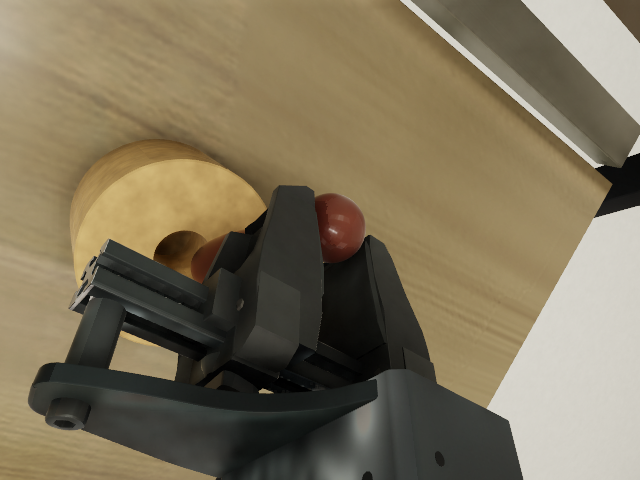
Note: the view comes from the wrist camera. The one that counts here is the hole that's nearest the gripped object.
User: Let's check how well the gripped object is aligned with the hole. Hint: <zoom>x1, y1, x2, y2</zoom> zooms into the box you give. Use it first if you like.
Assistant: <zoom>130, 170, 300, 340</zoom>
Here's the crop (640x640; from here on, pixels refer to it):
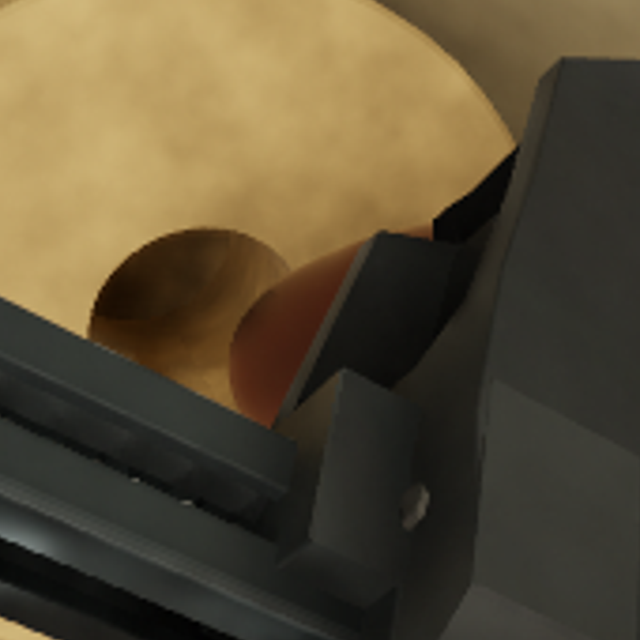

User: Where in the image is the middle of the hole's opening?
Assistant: [200, 332]

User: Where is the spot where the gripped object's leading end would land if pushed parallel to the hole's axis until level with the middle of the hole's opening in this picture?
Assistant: [289, 349]

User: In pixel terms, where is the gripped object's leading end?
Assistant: [306, 373]

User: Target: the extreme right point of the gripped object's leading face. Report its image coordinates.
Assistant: [384, 362]

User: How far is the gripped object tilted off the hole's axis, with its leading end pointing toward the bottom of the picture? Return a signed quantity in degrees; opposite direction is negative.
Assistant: 26.3

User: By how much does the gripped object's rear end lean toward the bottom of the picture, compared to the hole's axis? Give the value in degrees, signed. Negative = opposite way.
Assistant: -26.3

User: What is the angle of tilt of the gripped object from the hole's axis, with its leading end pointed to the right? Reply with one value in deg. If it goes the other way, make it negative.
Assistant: -17.9

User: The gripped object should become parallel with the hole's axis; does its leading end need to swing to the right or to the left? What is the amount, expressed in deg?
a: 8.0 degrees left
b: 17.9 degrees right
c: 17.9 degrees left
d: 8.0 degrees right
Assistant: b

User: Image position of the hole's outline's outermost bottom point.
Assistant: [210, 432]

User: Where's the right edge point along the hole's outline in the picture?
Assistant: [308, 315]

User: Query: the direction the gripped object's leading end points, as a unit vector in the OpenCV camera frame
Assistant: [-0.64, 0.21, 0.74]

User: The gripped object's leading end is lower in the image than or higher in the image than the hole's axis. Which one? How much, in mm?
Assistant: lower, 3.1 mm

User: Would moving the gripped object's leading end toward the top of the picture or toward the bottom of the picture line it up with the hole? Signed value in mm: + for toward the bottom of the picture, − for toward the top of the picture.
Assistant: -3.1

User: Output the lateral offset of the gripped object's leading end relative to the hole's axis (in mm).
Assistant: 8.7 mm
